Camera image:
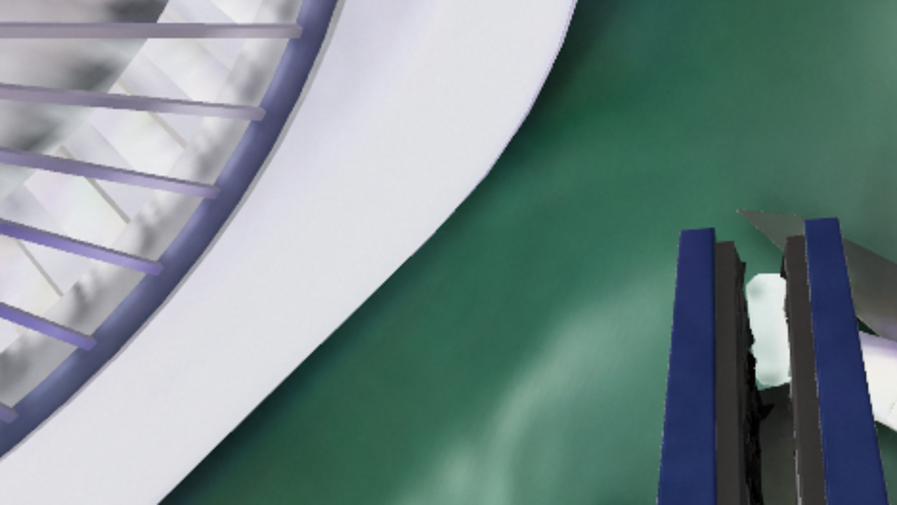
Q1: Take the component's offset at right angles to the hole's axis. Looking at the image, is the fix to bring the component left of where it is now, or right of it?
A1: The fix is to bring it left.

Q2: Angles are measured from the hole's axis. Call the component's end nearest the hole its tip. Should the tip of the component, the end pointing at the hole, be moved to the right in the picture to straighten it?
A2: Yes

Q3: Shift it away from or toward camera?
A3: Away

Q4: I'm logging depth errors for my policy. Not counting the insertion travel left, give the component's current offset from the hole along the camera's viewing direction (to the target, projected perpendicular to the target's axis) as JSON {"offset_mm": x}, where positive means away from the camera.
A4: {"offset_mm": -2.8}

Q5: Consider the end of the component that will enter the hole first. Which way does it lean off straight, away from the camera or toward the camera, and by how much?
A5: Toward the camera, 13°

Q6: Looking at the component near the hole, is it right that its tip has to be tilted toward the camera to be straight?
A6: No
